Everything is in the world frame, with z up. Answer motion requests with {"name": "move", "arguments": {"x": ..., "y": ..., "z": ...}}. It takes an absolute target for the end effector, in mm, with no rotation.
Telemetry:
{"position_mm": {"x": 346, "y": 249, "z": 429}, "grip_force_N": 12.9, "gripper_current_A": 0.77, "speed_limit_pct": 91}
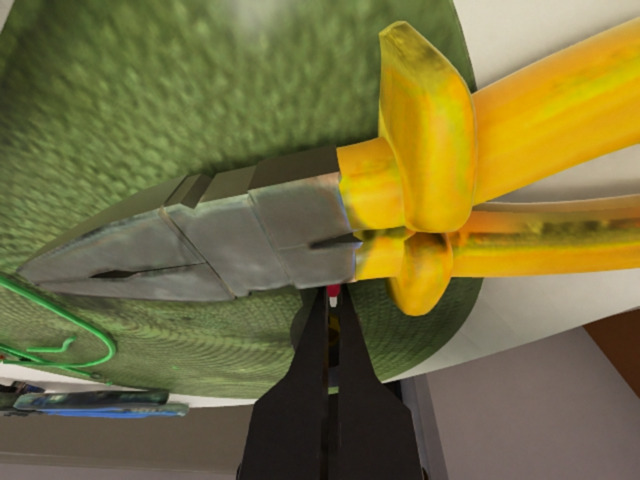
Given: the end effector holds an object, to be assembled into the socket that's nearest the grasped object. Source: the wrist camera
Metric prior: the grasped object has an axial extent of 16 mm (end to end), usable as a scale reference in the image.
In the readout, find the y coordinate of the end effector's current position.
249 mm
